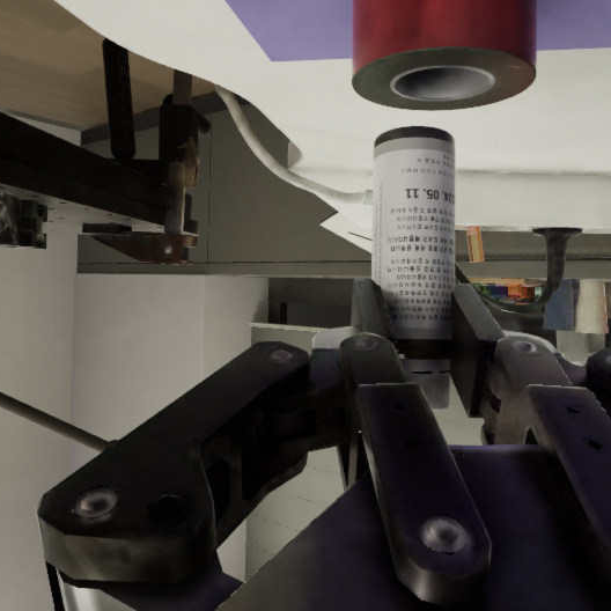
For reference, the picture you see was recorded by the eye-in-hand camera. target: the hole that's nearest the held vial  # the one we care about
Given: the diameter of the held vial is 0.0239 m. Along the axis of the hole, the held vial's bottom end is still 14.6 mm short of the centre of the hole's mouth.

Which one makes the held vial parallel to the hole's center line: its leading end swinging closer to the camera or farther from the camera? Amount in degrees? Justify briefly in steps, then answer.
If it were straight, the held vial would be seen about 76° from end-on
It's seen about 71° from end-on
Its back end leans 76 - 71 = 5° closer to the camera, so its leading end points farther from the camera
Final answer: 5 degrees closer
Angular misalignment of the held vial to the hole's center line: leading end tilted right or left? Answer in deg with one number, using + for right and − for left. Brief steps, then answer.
Leading end at (414, 138)
50 mm back along its center line: (412, 307)
If it were straight, that would be at (409, 307)
The difference has a component of 2.9 px right
At about 3.45 px/mm, that's 2.9 / 3.45 = 0.8 mm
Its back end leans asin(0.8 / 50) = 1° that way, so its leading end points left
Final answer: -1
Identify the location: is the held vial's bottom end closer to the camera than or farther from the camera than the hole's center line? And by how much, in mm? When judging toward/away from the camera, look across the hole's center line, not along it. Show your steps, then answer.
Leading end at (414, 138), hole at (441, 84)
Gap along the axis ≈ 14.6 mm
Pushed straight in, it lands at (415, 88)
Its miss has a component of 3.2 px farther from the camera
Scale that way ≈ 1.15 px/mm
Offset = 3.2 / 1.15 = 2.8 mm
Final answer: 2.8 mm farther
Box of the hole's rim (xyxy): [394, 67, 489, 99]
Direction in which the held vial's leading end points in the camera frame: [0.02, -1.00, 0.08]
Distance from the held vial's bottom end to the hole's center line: 8.0 mm
